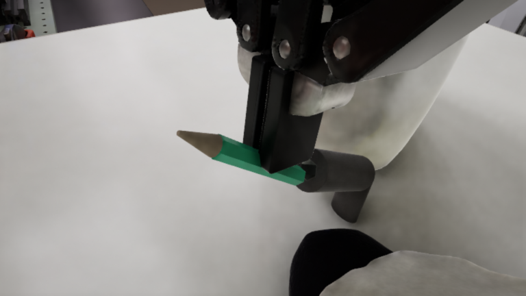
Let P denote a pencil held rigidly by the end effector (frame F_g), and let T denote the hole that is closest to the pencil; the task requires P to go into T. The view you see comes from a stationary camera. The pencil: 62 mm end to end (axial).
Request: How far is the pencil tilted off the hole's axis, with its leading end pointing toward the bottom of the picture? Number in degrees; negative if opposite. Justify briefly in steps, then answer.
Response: Leading end at [298, 176]
50 mm back along its center line: [209, 144]
If it were straight, that would be at [204, 172]
The difference has a component of 28.8 px toward the top of the picture
At about 3.23 px/mm, that's 28.8 / 3.23 = 8.9 mm
Its tail end leans asin(8.9 / 50) = 10° that way, so its leading end points toward the bottom of the picture
Answer: 10
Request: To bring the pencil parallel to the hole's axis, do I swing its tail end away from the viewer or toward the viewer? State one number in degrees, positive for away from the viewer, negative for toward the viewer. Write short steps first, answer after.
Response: Leading end at [298, 176]
50 mm back along its center line: [209, 144]
If it were straight, that would be at [204, 172]
The difference has a component of 1.2 px toward the viewer
At about 2.08 px/mm, that's 1.2 / 2.08 = 0.6 mm
Its tail end leans asin(0.6 / 50) = 1° that way, so its leading end points away from the viewer
Answer: 1
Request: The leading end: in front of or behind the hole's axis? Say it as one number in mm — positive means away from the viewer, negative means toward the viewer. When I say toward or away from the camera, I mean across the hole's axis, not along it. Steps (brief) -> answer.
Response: Leading end at [298, 176], hole at [308, 169]
Gap along the axis ≈ 8.1 mm
Pushed straight in, it lands at [308, 176]
Its miss has a component of 1.0 px toward the viewer
Scale that way ≈ 1.92 px/mm
Offset = 1.0 / 1.92 = 0.5 mm
Answer: -0.5
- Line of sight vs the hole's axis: 33 degrees
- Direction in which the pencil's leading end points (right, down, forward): [0.63, 0.26, 0.73]
